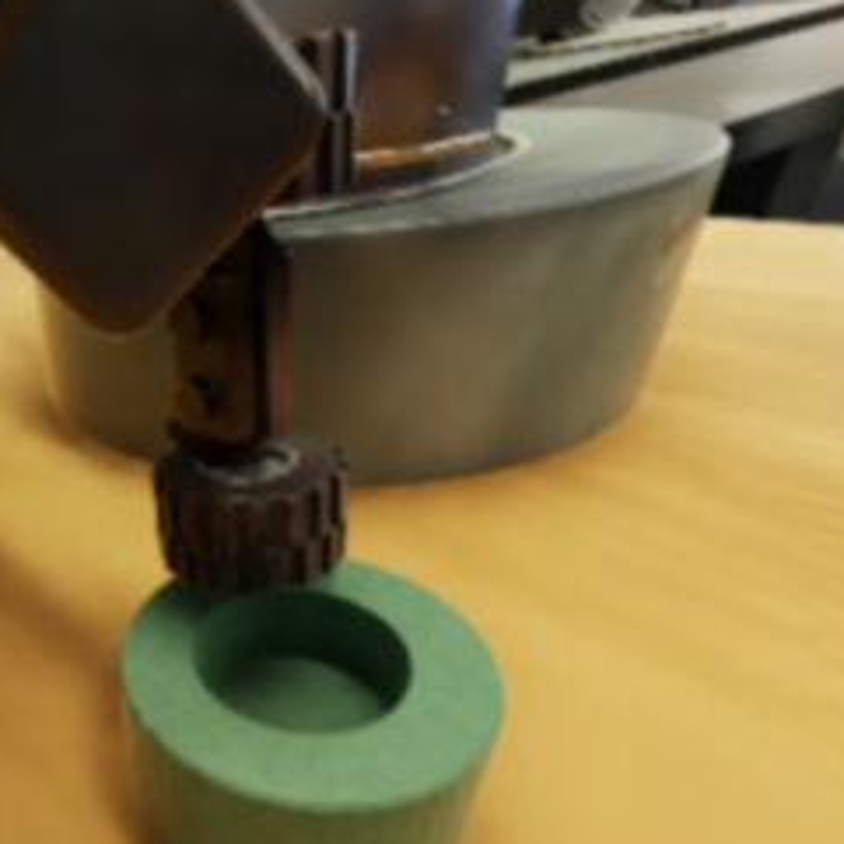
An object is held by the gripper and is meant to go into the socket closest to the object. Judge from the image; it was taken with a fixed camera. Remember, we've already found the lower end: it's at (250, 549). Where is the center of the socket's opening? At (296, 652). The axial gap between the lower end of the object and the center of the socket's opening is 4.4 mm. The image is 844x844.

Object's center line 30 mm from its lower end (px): (237, 285)
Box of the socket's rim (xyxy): [191, 588, 412, 733]
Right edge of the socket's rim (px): (411, 663)
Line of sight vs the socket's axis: 47°
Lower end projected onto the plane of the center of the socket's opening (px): (249, 579)
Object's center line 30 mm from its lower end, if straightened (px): (257, 289)
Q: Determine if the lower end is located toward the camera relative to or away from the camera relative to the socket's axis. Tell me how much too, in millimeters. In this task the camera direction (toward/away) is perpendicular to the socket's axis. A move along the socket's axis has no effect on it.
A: Away, 12 mm
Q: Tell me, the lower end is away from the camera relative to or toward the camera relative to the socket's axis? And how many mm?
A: Away, 12 mm
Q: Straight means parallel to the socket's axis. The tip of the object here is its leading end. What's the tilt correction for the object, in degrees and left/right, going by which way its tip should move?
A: 4° left
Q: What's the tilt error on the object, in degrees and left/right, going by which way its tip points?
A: 4° right
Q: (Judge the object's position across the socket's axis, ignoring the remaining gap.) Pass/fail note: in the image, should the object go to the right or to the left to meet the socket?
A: To the right
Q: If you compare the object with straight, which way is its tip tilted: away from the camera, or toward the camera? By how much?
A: Toward the camera, 4 degrees
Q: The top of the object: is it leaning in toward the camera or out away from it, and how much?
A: Out away from the camera, 4 degrees
